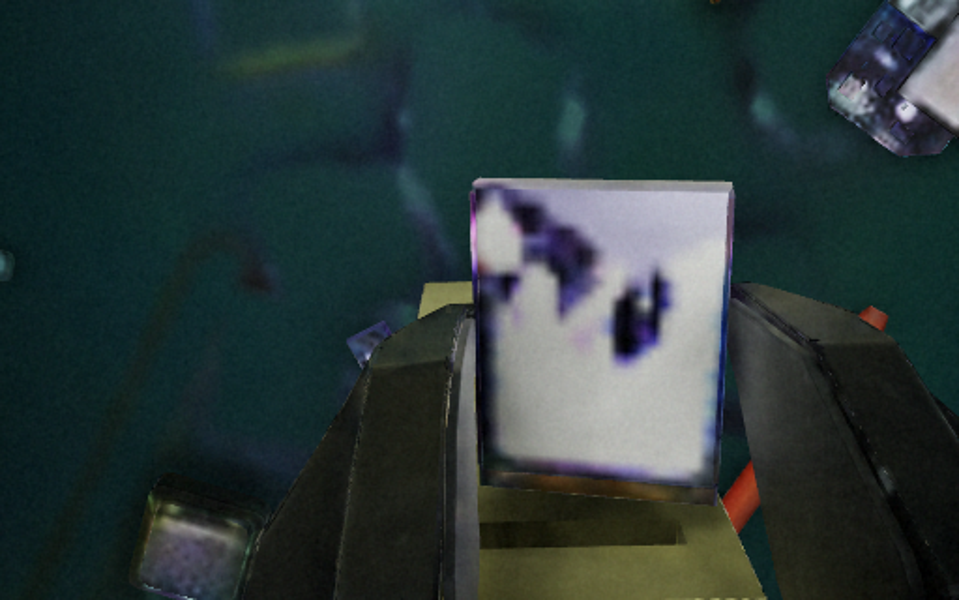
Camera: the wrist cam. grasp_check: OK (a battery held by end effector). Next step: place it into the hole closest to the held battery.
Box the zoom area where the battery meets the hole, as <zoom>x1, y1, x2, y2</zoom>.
<zoom>280, 40, 840, 600</zoom>
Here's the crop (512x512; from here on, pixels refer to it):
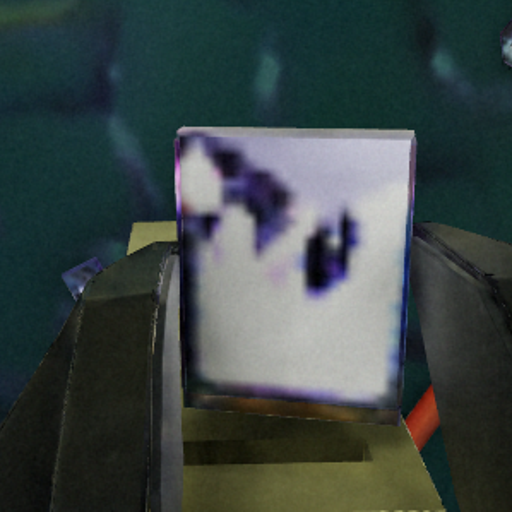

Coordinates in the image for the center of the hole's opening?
[258, 451]

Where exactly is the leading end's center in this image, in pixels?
[290, 410]

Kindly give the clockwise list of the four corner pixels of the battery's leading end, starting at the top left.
[189, 393], [399, 411], [400, 428], [182, 409]

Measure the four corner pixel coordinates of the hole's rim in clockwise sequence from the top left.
[149, 441], [364, 437], [373, 461], [147, 466]

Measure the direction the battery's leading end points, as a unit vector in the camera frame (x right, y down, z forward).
[0.02, 0.95, 0.30]

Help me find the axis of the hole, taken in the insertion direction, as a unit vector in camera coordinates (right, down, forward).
[0.03, 0.95, 0.31]

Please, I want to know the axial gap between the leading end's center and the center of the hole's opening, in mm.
6.5 mm

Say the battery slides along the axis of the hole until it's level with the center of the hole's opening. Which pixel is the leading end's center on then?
[289, 455]

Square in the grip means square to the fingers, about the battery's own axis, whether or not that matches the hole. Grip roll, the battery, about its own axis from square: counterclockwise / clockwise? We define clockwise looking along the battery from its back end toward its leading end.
clockwise

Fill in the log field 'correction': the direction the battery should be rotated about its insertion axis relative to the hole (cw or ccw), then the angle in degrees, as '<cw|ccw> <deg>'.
ccw 12

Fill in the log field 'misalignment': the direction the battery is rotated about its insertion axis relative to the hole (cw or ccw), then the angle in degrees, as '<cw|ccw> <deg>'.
cw 12

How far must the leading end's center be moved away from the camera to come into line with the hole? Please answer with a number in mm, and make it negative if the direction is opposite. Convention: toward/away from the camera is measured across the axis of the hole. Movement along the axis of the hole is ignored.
0.7

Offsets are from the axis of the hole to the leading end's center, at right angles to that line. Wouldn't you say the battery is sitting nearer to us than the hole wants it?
Yes

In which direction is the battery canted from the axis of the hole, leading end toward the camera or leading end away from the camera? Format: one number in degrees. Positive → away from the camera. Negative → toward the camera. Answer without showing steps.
0

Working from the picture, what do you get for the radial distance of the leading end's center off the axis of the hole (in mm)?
4.1 mm
